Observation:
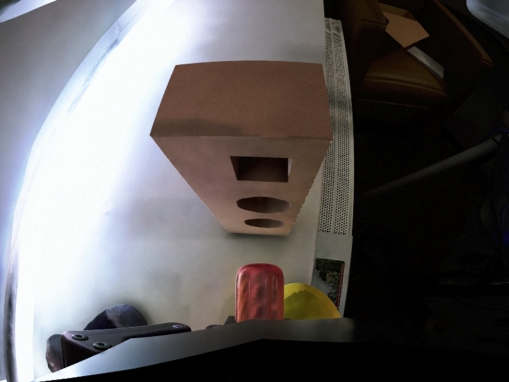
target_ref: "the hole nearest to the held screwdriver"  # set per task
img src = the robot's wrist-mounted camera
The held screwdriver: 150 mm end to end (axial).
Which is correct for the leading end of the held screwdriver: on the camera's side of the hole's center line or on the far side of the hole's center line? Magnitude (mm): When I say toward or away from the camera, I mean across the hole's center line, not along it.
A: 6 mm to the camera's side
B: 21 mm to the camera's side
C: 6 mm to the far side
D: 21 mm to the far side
C

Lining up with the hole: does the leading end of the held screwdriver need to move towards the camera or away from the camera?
towards

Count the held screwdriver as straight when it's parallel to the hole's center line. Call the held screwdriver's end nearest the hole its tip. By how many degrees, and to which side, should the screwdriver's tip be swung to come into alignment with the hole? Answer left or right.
3 degrees, right

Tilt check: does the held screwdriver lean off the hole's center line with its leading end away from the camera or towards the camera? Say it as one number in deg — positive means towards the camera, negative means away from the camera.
0
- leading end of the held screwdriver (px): (260, 263)
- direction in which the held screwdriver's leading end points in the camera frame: [0.01, -0.94, 0.35]

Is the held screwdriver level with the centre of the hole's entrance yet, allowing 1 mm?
no
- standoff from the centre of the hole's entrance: 34 mm
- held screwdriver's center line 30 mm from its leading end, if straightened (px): (256, 312)
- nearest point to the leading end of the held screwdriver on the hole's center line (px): (260, 262)
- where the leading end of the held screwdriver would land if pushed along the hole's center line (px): (263, 208)
